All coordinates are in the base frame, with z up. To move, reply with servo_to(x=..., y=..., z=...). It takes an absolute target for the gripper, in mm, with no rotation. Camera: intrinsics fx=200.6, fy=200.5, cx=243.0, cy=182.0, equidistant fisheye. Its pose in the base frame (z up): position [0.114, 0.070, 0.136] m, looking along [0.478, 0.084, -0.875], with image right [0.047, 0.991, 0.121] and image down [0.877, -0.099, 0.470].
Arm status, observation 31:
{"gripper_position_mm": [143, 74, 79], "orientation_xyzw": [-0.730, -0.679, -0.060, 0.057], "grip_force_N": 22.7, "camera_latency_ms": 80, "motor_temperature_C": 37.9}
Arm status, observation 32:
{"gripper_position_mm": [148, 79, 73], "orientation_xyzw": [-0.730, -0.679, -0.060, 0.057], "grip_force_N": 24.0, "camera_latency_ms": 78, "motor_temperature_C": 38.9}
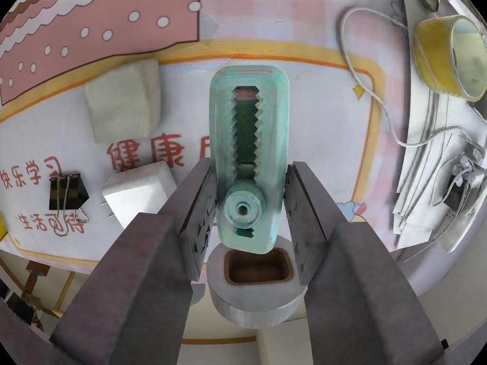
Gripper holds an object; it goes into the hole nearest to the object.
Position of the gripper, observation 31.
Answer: [143, 74, 79]
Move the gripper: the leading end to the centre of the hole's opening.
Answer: servo_to(x=163, y=83, z=74)
